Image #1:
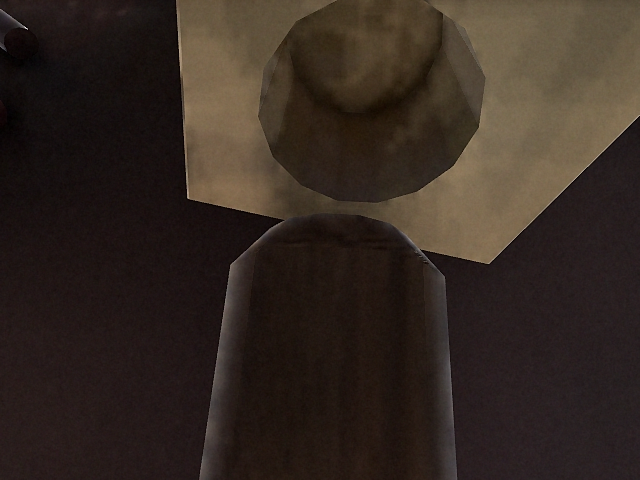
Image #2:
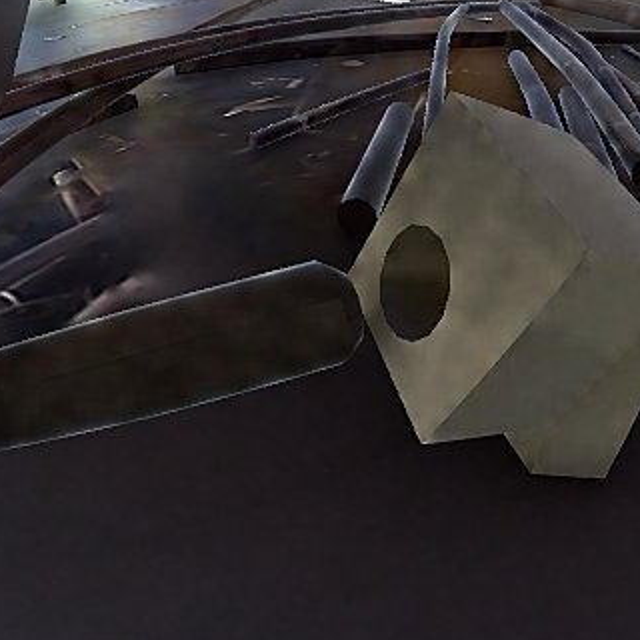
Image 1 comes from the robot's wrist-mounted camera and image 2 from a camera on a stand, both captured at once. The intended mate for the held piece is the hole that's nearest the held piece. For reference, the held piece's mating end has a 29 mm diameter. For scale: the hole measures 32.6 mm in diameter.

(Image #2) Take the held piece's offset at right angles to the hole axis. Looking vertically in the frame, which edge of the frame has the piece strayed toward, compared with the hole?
The bottom edge
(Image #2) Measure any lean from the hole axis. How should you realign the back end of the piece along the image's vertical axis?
Tilt it up
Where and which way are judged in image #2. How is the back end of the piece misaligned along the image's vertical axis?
Tilted down
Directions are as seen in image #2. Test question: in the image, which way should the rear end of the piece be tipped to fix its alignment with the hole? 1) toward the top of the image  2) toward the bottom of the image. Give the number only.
1
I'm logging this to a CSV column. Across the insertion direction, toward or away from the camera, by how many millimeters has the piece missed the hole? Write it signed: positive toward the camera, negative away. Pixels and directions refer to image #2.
-8.7
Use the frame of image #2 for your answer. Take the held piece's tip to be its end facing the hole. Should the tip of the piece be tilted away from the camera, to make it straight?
Yes
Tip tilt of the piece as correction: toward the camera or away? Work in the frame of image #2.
As correction, the tip should be tilted 11° away from the camera.
